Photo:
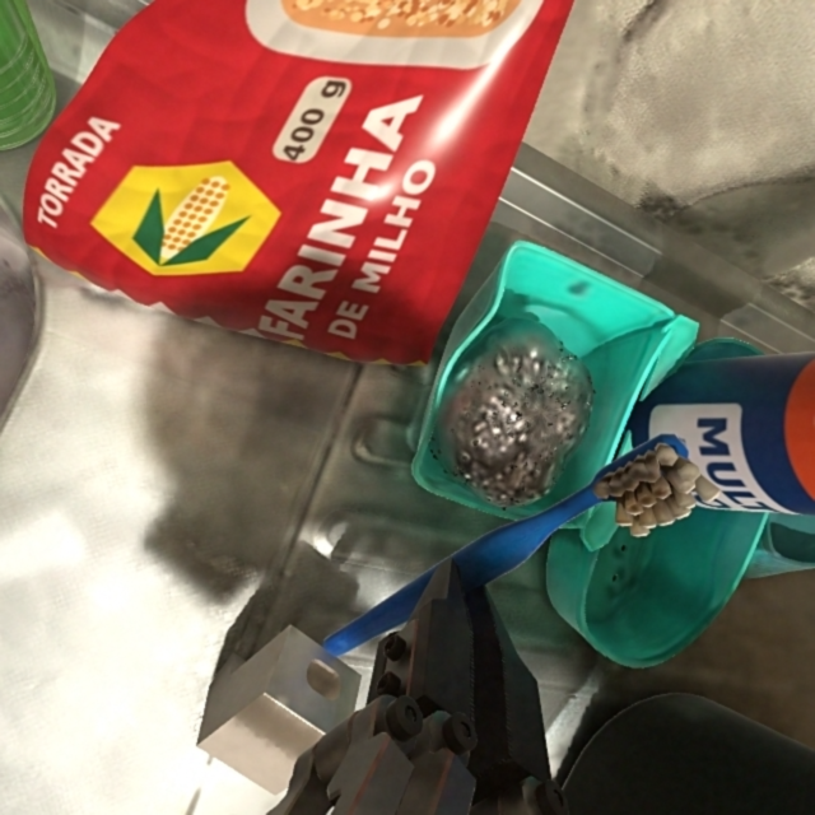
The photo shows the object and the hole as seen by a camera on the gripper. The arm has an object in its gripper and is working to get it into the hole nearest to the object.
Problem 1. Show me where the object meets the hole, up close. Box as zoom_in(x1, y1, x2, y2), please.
zoom_in(250, 580, 410, 740)
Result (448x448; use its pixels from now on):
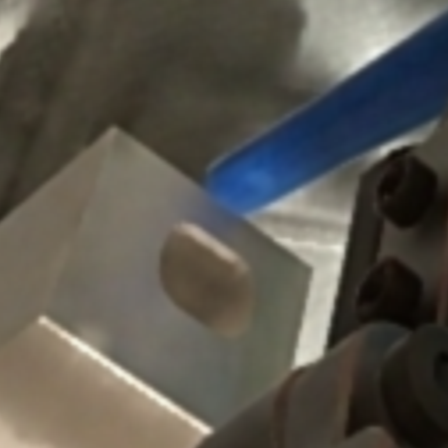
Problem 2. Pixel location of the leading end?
x=226, y=192
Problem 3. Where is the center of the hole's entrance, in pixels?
x=208, y=279
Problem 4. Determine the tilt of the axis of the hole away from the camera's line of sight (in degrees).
44 degrees
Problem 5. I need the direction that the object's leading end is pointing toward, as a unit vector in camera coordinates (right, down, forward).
[-0.61, 0.57, 0.55]
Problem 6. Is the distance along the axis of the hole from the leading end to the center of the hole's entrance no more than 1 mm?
yes
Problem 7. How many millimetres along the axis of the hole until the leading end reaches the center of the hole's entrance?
0.6 mm
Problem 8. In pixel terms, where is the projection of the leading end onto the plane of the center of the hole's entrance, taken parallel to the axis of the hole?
x=223, y=194
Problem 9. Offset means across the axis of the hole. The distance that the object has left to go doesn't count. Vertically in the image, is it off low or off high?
High
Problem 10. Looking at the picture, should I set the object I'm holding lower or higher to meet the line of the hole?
lower
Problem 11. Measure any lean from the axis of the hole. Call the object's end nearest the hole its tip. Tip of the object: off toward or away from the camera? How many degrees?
Away, 11°
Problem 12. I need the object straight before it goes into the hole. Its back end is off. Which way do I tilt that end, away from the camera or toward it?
Away from the camera.
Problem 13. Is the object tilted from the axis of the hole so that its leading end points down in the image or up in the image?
up
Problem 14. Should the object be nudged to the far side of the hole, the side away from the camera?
No
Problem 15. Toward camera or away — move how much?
10.1 mm toward the camera.
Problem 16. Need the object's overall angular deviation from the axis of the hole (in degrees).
12 degrees
